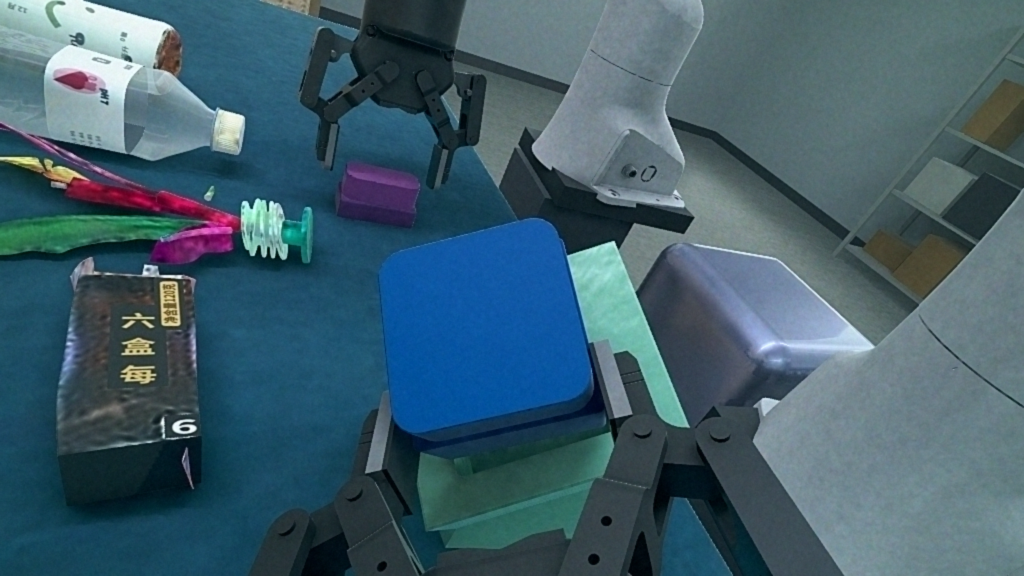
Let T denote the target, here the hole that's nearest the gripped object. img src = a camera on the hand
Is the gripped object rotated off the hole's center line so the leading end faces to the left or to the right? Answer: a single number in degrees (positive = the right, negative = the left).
+1

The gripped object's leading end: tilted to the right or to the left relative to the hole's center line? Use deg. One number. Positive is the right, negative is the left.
+1

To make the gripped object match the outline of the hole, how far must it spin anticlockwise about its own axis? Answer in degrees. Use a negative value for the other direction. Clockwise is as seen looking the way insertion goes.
+5

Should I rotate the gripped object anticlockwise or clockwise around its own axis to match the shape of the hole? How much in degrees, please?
5° anticlockwise

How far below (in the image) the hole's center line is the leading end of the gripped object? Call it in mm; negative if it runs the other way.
-3.1

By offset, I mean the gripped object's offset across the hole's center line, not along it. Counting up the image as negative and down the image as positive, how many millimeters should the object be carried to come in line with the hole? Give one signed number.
+3.1 mm

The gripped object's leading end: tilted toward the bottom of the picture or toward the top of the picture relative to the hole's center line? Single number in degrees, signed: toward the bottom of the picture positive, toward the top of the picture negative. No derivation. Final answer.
-1

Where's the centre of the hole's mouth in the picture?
(515, 374)

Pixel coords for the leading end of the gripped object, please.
(510, 364)

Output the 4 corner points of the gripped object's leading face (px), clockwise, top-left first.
(425, 310), (569, 275), (607, 426), (445, 460)

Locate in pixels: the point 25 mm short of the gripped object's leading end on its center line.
(498, 348)

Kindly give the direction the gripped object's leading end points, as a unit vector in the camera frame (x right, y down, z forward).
[0.17, 0.36, 0.92]

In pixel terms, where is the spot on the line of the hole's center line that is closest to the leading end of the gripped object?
(513, 371)

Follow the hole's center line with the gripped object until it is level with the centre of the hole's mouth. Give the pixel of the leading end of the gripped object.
(512, 368)
